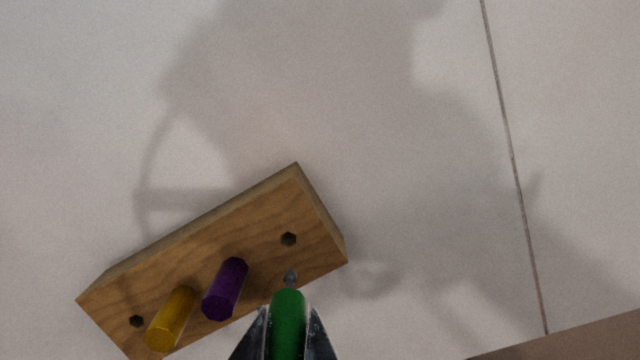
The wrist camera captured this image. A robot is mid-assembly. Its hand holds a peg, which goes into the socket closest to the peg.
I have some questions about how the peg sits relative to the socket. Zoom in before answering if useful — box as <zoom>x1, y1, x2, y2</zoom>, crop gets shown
<zoom>220, 190, 390, 360</zoom>
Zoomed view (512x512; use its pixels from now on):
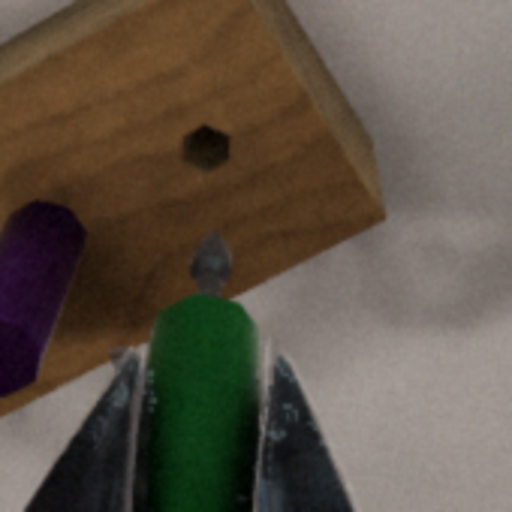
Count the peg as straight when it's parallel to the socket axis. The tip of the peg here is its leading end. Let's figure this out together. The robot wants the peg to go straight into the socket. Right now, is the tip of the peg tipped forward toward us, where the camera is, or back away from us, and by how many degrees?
Forward toward us, 7 degrees.
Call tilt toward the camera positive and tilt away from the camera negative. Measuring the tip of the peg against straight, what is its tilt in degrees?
+7°
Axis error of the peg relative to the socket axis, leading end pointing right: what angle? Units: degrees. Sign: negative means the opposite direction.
-1
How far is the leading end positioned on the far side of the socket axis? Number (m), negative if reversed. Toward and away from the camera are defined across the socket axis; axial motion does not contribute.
0.000
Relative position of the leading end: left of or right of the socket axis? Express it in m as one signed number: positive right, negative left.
0.002
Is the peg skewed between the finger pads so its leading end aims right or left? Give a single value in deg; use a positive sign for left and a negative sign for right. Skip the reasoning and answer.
0
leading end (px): (213, 235)
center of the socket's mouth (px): (206, 149)
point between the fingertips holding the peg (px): (199, 418)
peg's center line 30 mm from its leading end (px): (195, 448)
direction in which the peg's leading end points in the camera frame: [-0.02, -0.42, 0.91]
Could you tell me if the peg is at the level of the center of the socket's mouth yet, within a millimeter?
no
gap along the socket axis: 0.021 m
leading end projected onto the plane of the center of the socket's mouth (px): (223, 153)
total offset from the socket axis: 0.002 m
